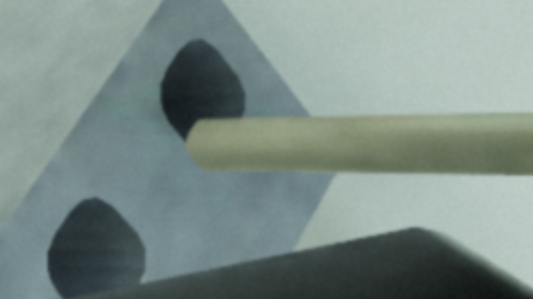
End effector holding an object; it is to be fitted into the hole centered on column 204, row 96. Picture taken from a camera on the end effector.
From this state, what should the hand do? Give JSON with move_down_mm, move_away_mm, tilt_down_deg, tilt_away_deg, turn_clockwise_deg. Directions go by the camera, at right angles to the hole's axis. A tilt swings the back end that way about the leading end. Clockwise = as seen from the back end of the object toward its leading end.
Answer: {"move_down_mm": -4.8, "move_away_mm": 6.3, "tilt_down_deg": -1, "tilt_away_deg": 0, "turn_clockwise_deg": 0}

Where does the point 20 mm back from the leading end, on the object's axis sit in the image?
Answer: (367, 145)

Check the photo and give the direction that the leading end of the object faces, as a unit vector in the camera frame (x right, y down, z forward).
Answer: [-0.87, 0.03, 0.49]

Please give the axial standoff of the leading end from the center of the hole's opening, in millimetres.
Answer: 6.4

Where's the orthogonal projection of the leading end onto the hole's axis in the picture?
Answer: (250, 95)

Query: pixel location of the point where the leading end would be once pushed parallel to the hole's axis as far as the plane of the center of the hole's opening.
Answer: (158, 145)
